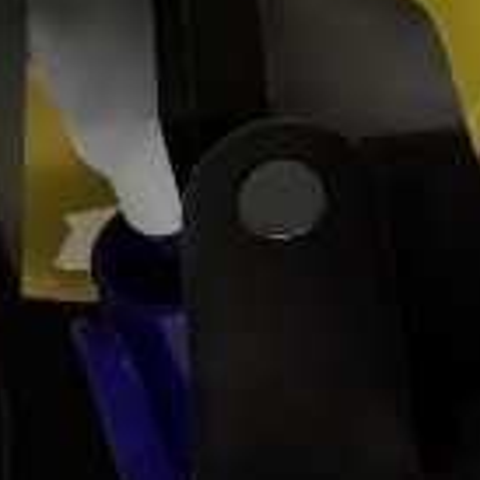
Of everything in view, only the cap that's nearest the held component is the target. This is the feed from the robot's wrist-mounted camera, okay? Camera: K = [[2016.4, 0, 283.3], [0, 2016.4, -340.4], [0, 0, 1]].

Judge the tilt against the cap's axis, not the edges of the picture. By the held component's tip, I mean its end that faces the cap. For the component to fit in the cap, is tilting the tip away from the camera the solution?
No
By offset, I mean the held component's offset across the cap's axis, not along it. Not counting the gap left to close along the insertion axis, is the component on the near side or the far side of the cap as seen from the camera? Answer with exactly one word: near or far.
near
